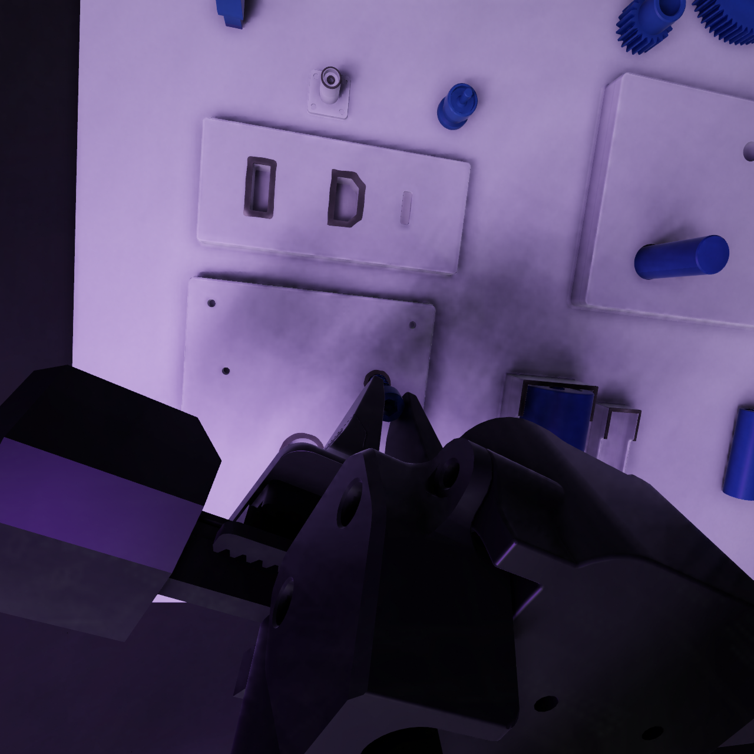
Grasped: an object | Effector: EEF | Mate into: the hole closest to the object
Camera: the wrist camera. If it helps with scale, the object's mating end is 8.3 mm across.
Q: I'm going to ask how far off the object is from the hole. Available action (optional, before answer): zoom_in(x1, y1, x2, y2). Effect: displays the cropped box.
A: zoom_in(330, 340, 430, 440)
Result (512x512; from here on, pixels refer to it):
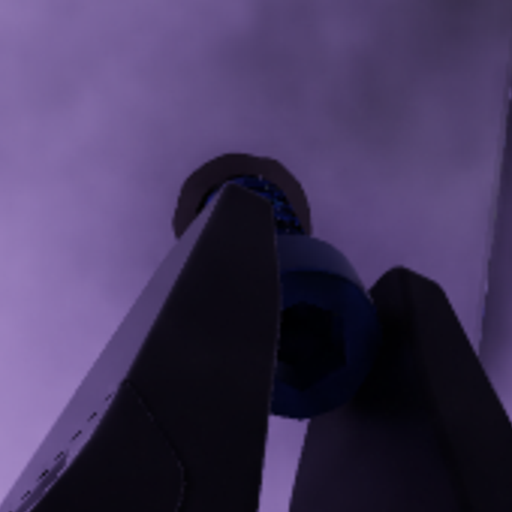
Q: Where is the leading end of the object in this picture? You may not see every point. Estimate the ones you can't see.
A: [245, 217]
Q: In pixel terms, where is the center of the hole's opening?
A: [242, 221]
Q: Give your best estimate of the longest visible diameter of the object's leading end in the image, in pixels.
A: 93 px
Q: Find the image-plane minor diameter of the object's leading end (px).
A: 85 px
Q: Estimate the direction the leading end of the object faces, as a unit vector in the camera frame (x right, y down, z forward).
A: [-0.13, -0.33, 0.94]
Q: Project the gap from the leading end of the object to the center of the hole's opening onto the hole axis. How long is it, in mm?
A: Unclear when looking along the axis: probably 0 to 20 mm. A look from the side would settle it.
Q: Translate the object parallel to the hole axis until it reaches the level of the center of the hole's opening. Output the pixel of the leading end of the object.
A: [228, 200]
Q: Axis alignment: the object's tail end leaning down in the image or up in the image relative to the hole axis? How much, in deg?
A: Down, 11 degrees
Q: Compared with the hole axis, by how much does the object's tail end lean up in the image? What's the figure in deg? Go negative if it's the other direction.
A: -11
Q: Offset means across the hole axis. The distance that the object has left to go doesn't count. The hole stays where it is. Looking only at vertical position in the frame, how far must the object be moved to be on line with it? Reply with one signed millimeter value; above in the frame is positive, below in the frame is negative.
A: -2.0 mm
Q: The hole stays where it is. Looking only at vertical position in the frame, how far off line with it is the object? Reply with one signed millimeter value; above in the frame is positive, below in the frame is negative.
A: +2.0 mm
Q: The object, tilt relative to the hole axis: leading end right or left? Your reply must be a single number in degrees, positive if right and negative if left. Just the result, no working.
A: 1
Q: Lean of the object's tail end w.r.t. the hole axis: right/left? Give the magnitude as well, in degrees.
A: Left, 1 degree
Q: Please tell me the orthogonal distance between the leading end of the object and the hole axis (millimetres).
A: 2.4 mm
